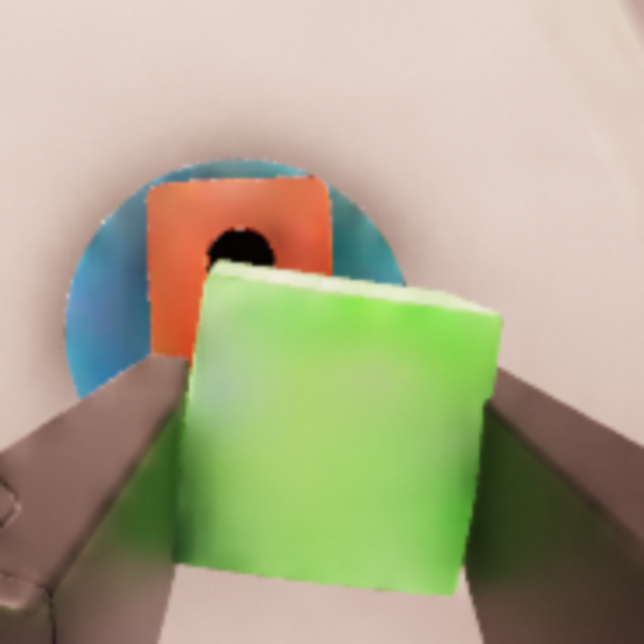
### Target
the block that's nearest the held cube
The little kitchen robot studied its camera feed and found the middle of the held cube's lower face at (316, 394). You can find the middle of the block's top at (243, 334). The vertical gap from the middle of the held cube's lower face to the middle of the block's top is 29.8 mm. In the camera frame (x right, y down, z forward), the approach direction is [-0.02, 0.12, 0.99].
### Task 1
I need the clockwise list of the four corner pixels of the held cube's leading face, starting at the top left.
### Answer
(214, 259), (451, 292), (413, 521), (180, 490)
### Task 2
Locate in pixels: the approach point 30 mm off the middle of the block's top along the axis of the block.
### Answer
(244, 356)
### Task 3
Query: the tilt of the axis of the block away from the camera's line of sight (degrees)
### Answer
5
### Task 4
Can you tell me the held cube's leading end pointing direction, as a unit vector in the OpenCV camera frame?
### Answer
[-0.01, 0.09, 1.00]
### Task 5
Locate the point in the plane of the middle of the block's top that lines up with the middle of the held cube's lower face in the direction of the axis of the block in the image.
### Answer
(301, 365)
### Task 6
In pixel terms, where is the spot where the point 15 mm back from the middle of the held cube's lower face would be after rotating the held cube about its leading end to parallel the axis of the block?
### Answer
(326, 414)
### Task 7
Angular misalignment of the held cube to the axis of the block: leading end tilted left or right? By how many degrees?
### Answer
1° right
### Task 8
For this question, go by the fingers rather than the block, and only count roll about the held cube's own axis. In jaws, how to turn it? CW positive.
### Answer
-6°
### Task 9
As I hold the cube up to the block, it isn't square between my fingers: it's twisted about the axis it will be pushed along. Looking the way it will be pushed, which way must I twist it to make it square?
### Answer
Counterclockwise
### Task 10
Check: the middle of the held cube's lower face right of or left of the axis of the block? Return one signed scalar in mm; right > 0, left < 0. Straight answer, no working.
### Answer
8
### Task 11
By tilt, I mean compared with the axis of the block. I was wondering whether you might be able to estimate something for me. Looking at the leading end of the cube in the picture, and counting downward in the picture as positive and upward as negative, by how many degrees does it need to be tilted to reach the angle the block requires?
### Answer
+2°
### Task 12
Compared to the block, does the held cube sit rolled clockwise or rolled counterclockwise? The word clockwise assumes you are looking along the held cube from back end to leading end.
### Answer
clockwise
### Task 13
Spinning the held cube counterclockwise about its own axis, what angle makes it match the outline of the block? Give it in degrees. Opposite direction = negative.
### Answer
11
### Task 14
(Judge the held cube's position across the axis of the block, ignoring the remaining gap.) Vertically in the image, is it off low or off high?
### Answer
Low
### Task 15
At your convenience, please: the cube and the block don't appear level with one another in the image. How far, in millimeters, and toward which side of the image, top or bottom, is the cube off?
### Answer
Toward the bottom, 4 mm
